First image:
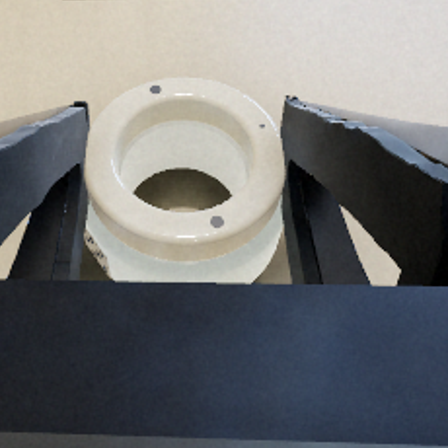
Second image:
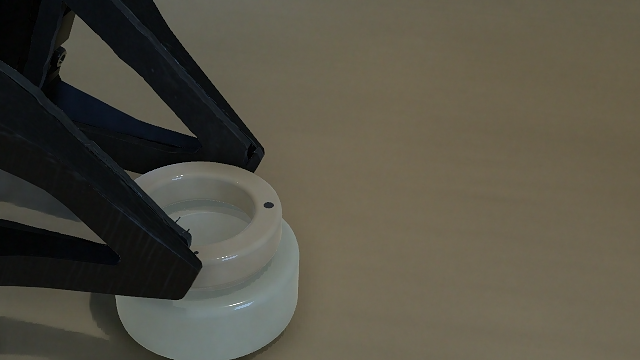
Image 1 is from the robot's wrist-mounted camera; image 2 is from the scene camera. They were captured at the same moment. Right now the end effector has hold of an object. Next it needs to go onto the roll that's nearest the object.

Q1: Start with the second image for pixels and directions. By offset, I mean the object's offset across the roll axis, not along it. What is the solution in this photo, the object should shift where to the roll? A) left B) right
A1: B
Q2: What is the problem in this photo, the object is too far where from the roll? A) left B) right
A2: A
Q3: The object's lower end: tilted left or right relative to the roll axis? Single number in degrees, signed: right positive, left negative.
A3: 0
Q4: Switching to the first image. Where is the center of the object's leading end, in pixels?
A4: [183, 173]
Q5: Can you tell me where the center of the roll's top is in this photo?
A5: [183, 174]
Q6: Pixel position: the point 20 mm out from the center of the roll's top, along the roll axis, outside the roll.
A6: [184, 112]
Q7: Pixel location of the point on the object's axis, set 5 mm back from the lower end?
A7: [183, 159]
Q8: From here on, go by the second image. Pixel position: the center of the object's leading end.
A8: [198, 235]
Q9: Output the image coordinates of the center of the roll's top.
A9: [206, 245]
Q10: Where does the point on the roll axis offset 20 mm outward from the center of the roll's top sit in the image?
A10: [203, 176]
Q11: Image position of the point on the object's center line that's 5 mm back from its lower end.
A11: [197, 218]
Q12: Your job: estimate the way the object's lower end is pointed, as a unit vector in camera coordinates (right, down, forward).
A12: [-0.05, 0.82, 0.57]
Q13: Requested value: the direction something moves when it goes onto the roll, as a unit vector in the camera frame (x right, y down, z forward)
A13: [-0.04, 0.81, 0.58]
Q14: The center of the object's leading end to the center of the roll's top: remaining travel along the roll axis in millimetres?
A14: 2.8 mm
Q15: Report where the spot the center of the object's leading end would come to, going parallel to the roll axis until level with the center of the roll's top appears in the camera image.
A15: [198, 244]
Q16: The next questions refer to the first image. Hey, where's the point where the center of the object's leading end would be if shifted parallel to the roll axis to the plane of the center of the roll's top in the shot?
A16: [183, 181]
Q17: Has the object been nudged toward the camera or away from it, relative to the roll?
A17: Toward it
